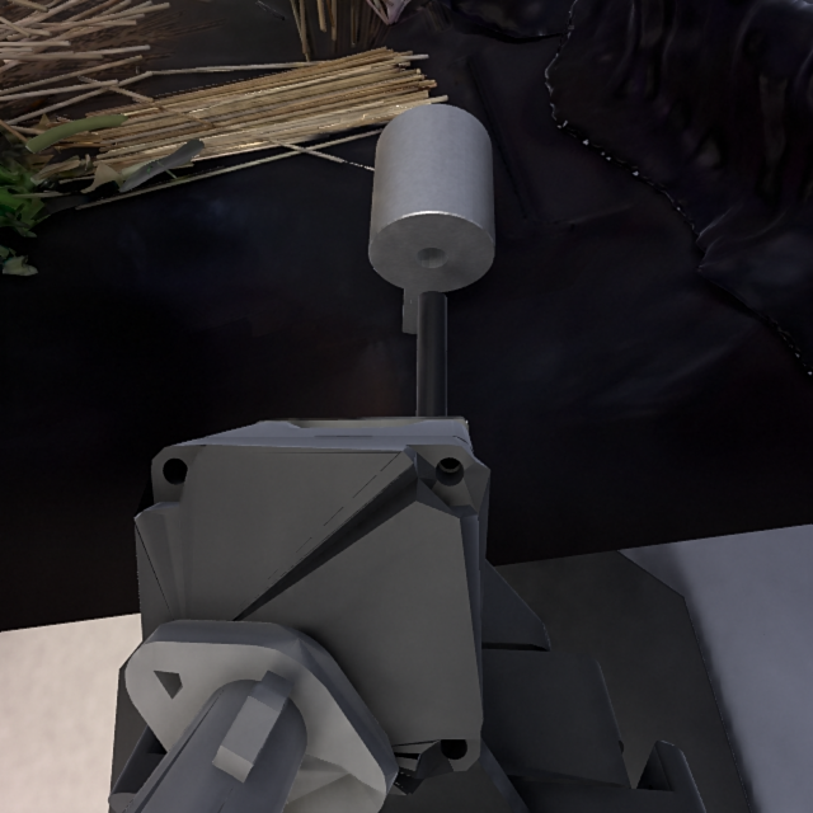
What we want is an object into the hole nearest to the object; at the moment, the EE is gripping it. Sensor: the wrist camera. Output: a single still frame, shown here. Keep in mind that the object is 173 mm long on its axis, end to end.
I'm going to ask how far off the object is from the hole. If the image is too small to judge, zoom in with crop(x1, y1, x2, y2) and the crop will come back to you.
crop(340, 240, 520, 420)
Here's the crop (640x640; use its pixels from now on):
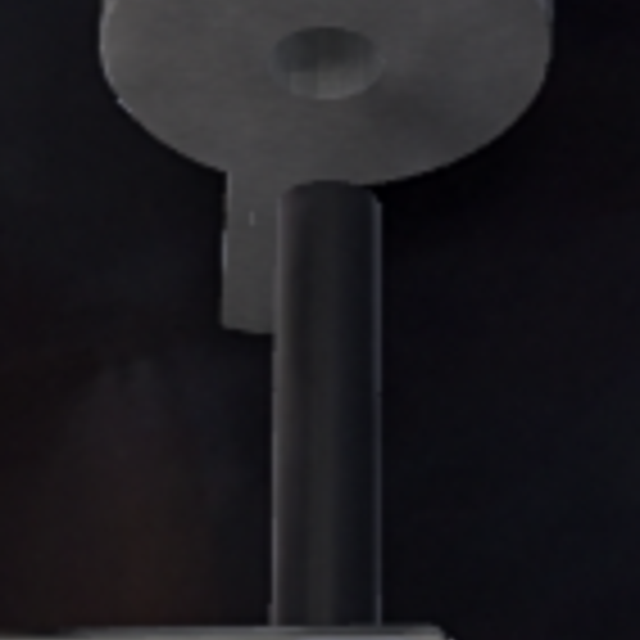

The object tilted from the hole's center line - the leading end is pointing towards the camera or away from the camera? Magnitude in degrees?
5° towards

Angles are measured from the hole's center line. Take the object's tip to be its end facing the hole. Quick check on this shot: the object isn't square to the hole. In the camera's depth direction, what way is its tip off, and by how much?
Toward the camera, 5°
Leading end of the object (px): (327,204)
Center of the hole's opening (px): (325,64)
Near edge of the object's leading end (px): (328,179)
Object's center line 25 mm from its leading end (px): (325,395)
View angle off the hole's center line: 53°
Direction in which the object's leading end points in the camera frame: [0.02, -0.97, 0.23]
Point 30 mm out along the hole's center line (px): (320,272)
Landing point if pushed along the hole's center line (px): (330,64)
